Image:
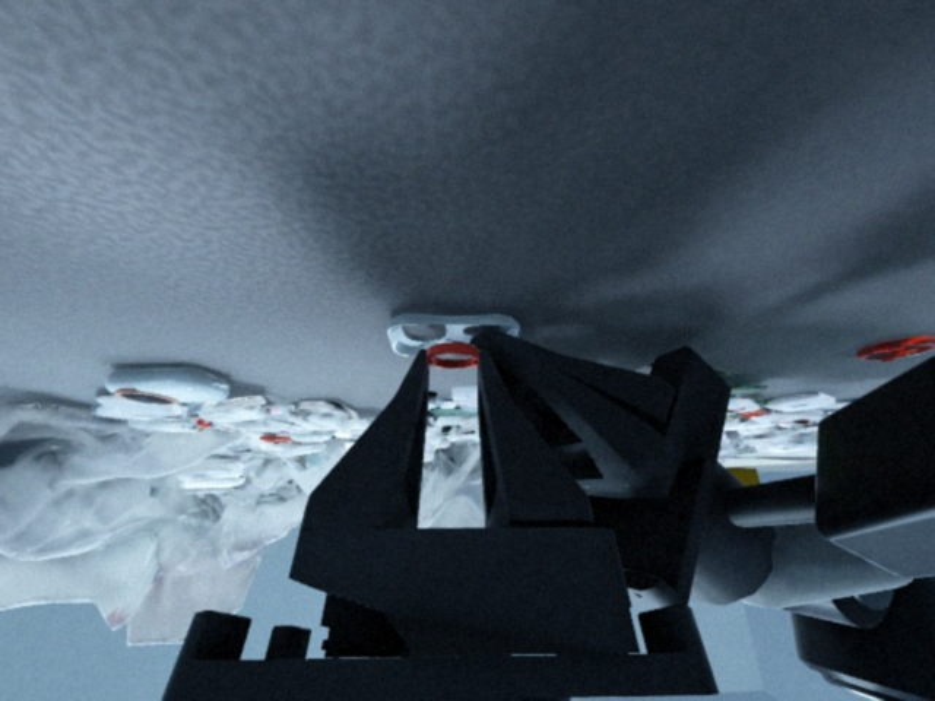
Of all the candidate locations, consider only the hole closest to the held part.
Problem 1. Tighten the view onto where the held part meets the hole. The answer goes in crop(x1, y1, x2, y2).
crop(320, 210, 560, 450)
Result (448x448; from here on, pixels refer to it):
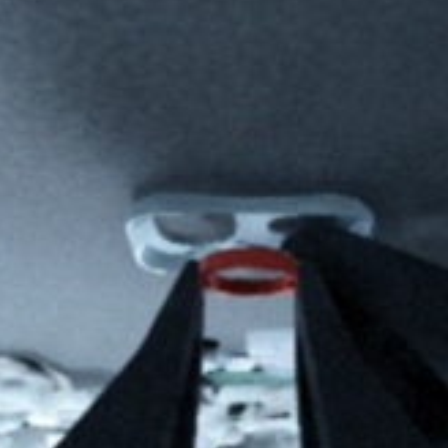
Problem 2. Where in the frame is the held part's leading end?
[249, 265]
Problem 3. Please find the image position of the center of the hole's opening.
[250, 245]
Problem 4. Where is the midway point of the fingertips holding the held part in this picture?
[249, 277]
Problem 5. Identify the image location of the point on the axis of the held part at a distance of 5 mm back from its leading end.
[249, 287]
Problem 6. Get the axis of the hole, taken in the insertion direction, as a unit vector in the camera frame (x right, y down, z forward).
[-0.01, -0.93, 0.36]
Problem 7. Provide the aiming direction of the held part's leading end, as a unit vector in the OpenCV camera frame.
[0.00, -0.96, 0.26]
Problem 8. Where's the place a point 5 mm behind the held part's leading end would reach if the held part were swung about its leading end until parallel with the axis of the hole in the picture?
[249, 286]
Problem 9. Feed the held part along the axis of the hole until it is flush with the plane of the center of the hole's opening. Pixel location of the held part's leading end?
[249, 242]
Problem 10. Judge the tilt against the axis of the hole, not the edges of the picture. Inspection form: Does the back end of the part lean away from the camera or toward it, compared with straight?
The back end leans 6° away from the camera.
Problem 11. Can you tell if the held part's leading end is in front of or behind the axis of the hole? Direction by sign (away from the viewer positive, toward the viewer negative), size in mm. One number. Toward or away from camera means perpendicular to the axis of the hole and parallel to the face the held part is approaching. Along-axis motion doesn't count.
-2.0
